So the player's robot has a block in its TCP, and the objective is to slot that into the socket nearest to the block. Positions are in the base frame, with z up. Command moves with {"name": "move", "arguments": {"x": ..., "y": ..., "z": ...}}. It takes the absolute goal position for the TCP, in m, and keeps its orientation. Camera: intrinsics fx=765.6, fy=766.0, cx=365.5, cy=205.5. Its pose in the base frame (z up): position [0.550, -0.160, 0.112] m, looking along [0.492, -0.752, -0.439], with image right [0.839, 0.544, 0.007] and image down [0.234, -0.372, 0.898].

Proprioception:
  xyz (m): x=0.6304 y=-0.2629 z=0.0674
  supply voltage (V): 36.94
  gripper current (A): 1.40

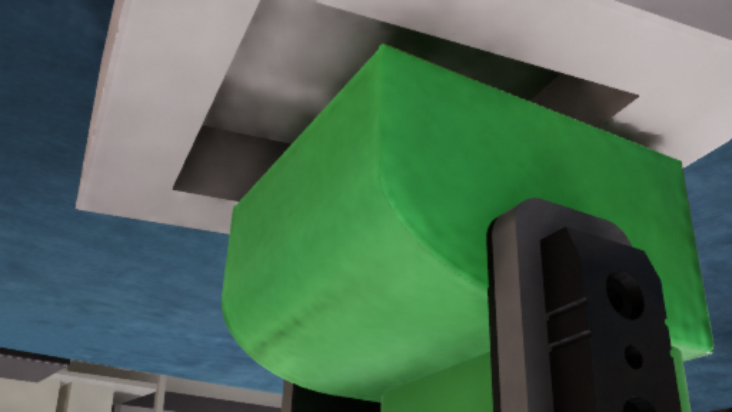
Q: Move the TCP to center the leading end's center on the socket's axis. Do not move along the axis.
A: {"name": "move", "arguments": {"x": 0.6159, "y": -0.2617, "z": 0.0674}}
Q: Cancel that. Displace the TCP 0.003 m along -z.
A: {"name": "move", "arguments": {"x": 0.6304, "y": -0.2629, "z": 0.0644}}
